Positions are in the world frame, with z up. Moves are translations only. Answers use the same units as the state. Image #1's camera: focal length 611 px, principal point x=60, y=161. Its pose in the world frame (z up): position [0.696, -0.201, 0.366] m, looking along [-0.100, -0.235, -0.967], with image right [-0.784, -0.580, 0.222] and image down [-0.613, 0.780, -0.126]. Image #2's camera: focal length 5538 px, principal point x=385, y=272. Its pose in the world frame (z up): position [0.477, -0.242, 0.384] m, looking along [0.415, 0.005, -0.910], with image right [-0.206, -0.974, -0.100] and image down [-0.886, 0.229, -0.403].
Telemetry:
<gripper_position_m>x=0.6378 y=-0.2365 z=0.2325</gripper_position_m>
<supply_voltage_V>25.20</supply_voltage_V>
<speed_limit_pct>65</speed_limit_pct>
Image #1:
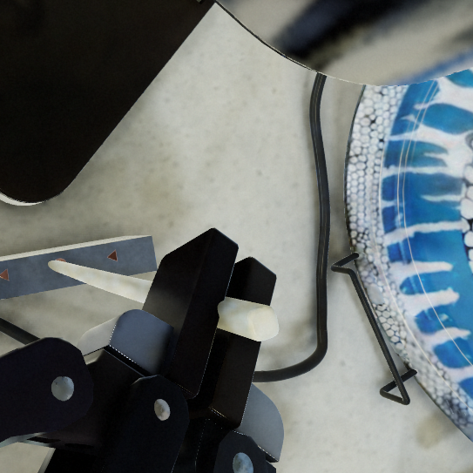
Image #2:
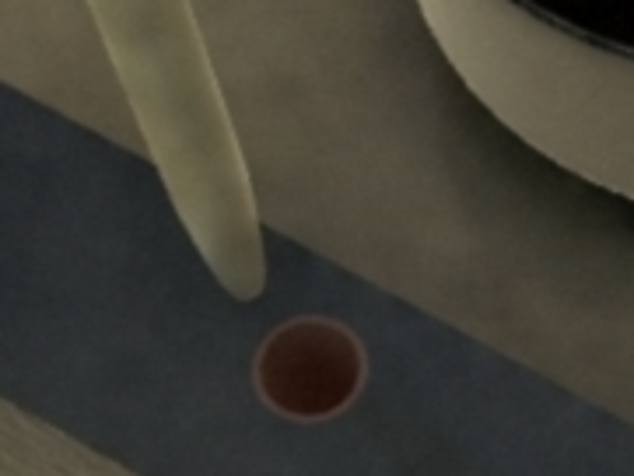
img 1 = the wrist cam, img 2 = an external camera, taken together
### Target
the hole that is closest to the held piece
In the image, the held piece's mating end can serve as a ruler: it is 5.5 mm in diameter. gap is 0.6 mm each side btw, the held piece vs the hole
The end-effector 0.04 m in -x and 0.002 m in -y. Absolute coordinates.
x=0.5978 y=-0.2385 z=0.2325
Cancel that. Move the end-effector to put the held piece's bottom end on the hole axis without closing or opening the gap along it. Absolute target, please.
x=0.6322 y=-0.2394 z=0.2325
